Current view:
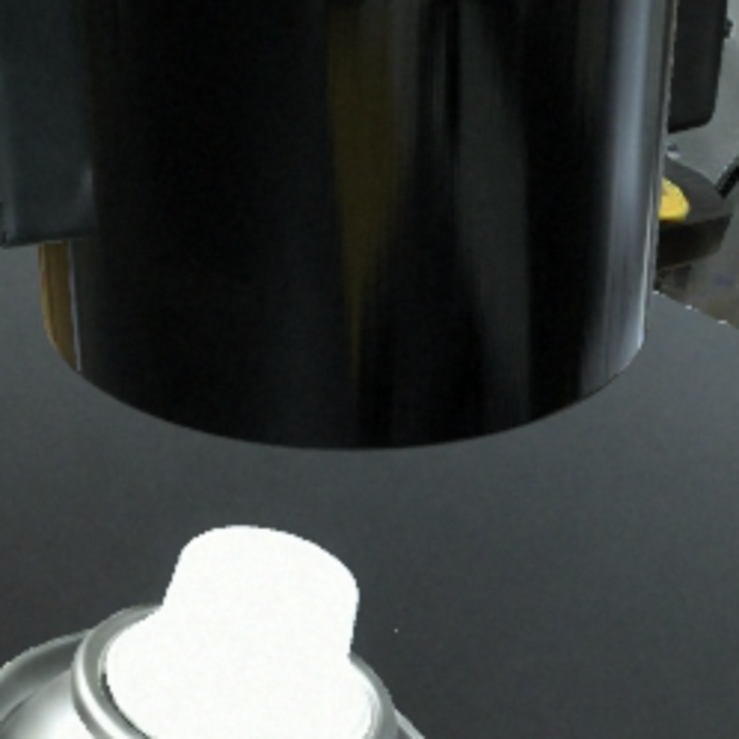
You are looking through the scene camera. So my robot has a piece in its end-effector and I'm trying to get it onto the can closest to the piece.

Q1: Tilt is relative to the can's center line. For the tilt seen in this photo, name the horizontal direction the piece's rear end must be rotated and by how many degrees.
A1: Right, 14°

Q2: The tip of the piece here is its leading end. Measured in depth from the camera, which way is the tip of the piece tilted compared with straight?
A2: Away from the camera

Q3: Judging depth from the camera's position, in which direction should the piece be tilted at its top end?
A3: Away from the camera's position

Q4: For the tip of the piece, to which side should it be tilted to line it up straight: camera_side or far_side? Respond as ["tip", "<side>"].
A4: ["tip", "camera_side"]
